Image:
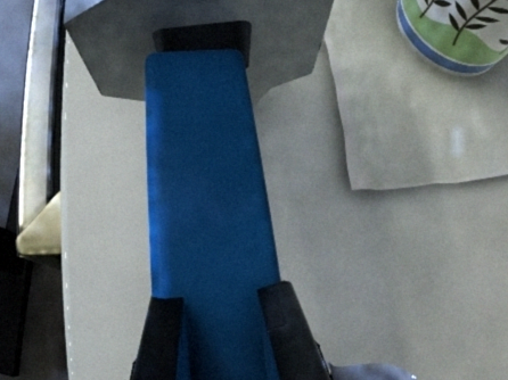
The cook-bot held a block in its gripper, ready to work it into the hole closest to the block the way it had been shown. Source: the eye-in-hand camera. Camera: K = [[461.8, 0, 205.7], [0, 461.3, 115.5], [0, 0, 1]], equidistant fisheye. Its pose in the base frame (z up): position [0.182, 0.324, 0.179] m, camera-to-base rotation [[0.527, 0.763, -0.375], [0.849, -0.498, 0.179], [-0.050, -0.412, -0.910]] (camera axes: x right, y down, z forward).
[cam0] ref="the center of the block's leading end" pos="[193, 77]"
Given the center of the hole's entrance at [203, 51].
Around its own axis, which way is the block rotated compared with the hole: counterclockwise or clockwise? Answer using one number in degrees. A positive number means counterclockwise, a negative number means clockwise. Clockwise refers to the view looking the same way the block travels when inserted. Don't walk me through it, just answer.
-6

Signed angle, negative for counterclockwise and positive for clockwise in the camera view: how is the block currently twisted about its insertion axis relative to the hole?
6°

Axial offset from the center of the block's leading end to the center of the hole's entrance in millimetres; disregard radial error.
8.1 mm

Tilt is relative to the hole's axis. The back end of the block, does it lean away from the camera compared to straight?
No

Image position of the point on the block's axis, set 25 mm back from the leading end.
[201, 162]

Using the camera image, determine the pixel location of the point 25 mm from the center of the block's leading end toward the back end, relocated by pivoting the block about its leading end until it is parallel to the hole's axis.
[201, 169]

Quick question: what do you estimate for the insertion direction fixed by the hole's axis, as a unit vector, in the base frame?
[-0.90, 0.44, 0.00]

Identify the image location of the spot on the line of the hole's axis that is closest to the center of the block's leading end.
[206, 77]

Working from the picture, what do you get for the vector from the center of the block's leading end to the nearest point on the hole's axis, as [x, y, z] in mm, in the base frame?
[1.6, 3.2, -0.4]

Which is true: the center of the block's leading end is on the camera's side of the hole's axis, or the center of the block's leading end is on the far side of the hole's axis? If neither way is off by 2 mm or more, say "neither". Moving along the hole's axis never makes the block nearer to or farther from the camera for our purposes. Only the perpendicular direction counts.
neither

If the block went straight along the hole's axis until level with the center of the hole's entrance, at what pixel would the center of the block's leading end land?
[190, 52]

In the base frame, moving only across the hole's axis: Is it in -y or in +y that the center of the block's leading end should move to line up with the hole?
+y

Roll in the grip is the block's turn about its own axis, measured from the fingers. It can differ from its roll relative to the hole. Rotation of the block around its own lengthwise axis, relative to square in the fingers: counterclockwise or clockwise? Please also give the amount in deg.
6 degrees clockwise

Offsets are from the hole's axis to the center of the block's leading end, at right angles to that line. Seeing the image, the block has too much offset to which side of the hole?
The left

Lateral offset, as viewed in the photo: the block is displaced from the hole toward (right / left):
Left

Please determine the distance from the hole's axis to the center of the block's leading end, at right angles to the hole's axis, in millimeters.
3.6
